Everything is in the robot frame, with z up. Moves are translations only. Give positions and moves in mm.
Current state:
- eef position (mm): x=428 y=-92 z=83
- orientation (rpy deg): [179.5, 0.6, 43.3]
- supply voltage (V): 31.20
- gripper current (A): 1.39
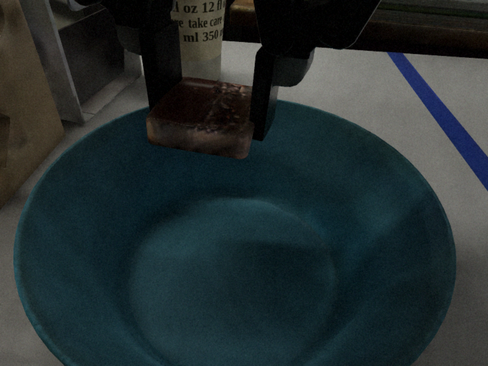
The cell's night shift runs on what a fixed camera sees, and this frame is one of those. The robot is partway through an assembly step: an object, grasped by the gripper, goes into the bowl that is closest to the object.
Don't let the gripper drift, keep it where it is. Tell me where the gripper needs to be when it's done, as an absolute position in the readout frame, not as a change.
x=428 y=-92 z=83

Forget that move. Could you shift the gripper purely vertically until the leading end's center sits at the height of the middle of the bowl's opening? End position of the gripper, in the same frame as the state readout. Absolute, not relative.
x=428 y=-92 z=70
